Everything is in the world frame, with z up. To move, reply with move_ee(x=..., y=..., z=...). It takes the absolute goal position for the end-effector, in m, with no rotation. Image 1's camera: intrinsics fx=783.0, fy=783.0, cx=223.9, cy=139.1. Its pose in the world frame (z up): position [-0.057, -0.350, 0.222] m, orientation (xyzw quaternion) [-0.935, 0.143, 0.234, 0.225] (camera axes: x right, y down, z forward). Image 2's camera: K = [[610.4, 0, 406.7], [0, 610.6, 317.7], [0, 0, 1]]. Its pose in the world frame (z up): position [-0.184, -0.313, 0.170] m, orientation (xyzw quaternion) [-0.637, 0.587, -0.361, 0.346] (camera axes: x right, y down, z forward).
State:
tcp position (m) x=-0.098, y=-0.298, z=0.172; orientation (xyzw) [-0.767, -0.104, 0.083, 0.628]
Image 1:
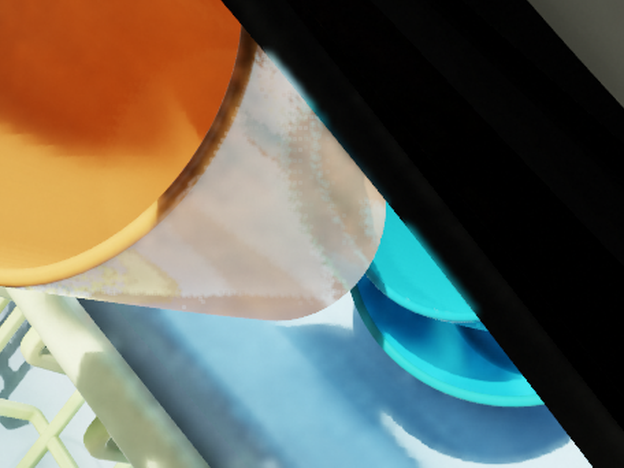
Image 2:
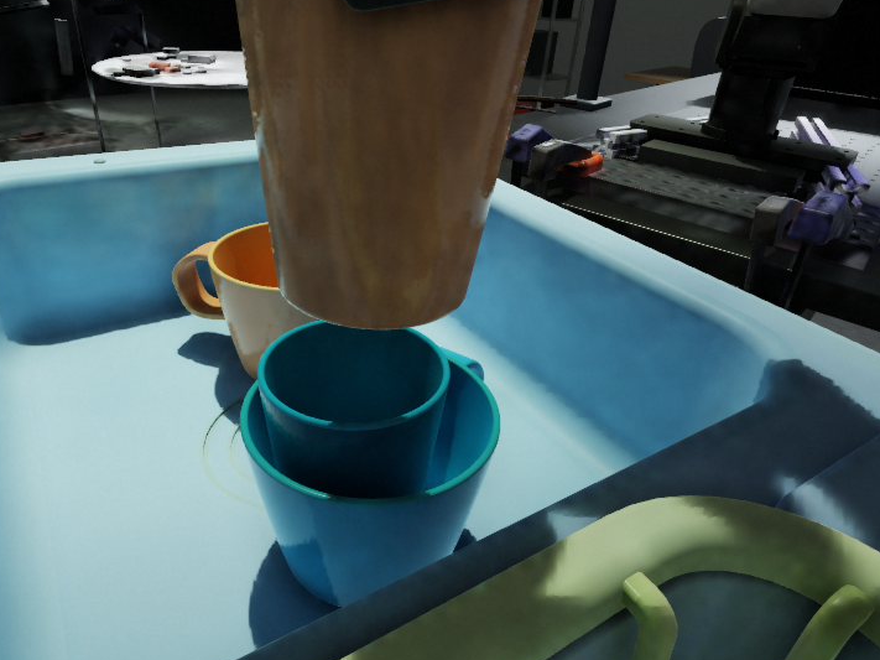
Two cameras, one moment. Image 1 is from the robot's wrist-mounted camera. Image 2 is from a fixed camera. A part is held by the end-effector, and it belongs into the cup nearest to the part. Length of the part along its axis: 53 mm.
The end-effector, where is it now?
x=-0.098, y=-0.298, z=0.172
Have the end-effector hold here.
move_ee(x=-0.098, y=-0.298, z=0.172)
